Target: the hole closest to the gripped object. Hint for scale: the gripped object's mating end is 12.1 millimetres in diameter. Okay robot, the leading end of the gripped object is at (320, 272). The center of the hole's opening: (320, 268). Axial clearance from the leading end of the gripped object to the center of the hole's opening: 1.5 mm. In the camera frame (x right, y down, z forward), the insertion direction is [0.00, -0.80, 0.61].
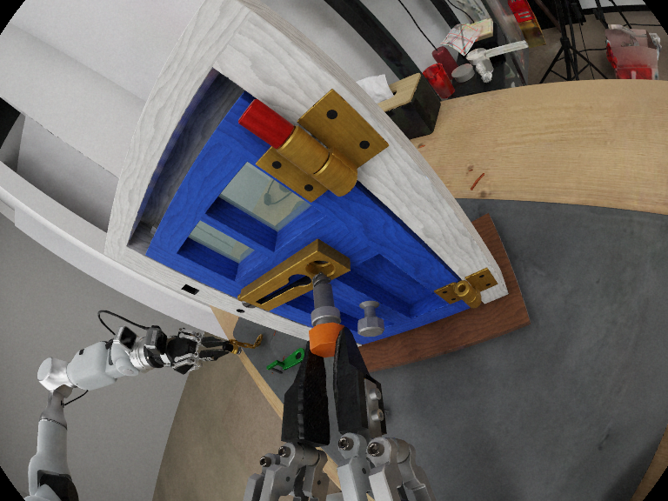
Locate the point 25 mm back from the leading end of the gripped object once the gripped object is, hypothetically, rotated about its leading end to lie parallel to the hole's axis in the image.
(319, 306)
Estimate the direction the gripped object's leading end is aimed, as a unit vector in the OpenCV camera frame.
[-0.12, -0.72, 0.69]
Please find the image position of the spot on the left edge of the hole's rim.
(306, 268)
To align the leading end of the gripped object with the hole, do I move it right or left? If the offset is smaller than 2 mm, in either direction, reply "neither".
neither
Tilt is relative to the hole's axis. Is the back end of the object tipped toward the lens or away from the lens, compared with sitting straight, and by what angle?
Toward the lens, 7°
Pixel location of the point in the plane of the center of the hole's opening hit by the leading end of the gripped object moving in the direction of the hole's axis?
(320, 270)
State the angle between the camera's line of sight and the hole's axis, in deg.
57°
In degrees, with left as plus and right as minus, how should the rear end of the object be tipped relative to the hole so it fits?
+6°
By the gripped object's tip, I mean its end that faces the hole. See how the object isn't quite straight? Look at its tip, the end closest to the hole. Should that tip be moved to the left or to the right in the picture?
Right
